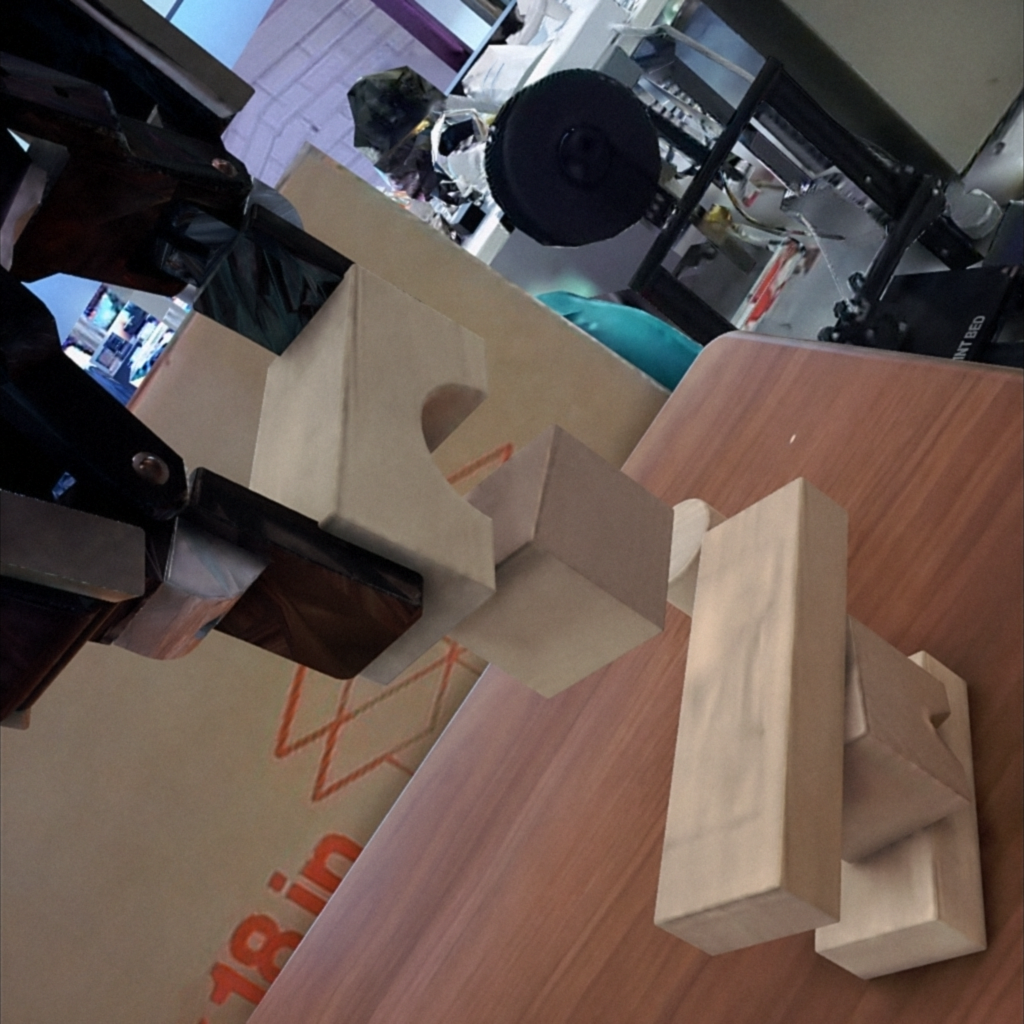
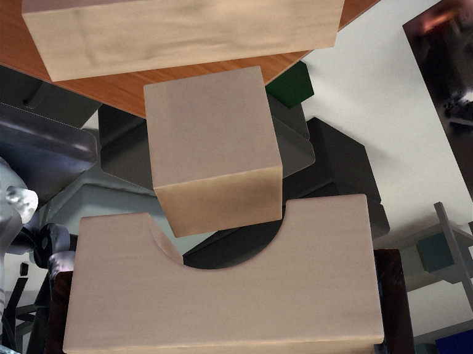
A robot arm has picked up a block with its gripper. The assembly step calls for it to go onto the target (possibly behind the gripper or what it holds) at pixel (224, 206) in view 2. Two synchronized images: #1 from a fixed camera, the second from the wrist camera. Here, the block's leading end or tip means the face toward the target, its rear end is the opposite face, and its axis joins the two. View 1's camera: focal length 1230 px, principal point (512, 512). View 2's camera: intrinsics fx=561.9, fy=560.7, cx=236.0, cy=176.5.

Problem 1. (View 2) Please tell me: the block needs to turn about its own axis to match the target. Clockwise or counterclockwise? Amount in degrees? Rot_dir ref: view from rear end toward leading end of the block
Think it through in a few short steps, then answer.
Across its leading end, its midline runs from (104, 240) to (365, 220)
Matched to the target, that would run from (99, 234) to (364, 226)
So it's rolled about 7° counterclockwise
Answer: clockwise, 7°

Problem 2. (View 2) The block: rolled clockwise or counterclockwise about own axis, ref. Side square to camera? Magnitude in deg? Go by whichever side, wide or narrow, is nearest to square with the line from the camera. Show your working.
Across its leading end, its midline runs from (104, 240) to (365, 220)
Square to the camera, that would run from (97, 230) to (362, 230)
So it's rolled about 11° counterclockwise
Answer: counterclockwise, 11°

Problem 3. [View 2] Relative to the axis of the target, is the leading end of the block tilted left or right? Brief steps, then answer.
Leading end at (230, 230)
20 mm back along its center line: (230, 317)
If it were straight, that would be at (244, 315)
The difference has a component of 14.0 px left
At about 4.69 px/mm, that's 14.0 / 4.69 = 3.0 mm
Its rear end leans asin(3.0 / 20) = 9° that way, so its leading end points right
Answer: right

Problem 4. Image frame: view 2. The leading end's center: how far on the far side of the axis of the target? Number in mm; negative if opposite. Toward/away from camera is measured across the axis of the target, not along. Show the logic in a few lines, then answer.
View 2: leading end at (230, 230), target at (224, 206)
View 1: leading end at (439, 503), target at (487, 520)
Let g be the gap along the axis, d the offset away from view 2's camera, and s the offset to the right in view 2
s ≈ 0.5 mm
In view 2 it looks 5.7 mm out along the axis: 0.9 g + 0.43 d = 5.7
In view 1 it looks 2.1 mm across the axis (down is positive): -0.72 d - 0.69 s = 2.1
Solving: g = 8.0 mm, d = -3.4 mm
Answer: -3.4
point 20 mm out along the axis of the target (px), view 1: (393, 457)
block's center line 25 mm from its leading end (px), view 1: (315, 439)
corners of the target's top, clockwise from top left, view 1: (451, 503), (554, 417), (530, 540), (419, 623)
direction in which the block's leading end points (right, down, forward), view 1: [0.78, 0.41, 0.47]
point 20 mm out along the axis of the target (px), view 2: (236, 285)
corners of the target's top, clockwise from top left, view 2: (151, 188), (284, 166), (283, 221), (174, 240)
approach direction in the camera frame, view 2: [-0.16, -0.87, 0.47]
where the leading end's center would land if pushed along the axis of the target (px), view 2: (225, 200)
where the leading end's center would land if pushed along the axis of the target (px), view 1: (475, 527)

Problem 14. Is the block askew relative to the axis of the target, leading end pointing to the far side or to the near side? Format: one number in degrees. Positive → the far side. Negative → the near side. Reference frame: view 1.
7
